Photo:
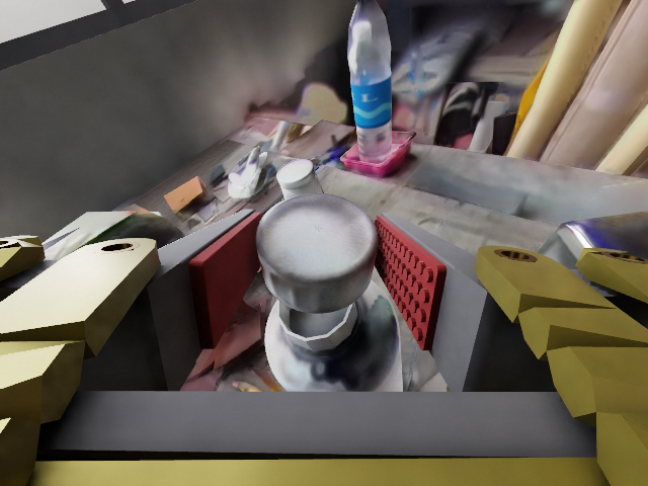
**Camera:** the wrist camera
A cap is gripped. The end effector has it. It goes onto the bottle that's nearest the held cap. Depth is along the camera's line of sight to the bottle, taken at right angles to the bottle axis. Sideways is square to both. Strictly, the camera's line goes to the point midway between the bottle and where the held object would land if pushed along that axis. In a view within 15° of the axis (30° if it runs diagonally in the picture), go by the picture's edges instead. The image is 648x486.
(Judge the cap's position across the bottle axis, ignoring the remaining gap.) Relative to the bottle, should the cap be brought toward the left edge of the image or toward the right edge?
It should be brought toward the left edge.
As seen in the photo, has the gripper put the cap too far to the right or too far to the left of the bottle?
It has put it too far to the right.
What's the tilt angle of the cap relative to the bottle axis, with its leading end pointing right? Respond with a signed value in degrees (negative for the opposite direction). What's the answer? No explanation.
-14
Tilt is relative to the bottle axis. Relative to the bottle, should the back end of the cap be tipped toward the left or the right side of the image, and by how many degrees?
Toward the left side, 14 degrees
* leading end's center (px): [317, 263]
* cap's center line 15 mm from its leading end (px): [318, 241]
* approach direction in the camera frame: [0.23, 0.64, 0.74]
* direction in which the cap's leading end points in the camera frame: [-0.03, 0.65, 0.76]
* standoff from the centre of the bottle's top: 28.1 mm
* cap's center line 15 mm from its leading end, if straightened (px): [308, 241]
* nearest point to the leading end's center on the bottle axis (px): [297, 271]
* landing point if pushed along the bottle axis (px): [330, 293]
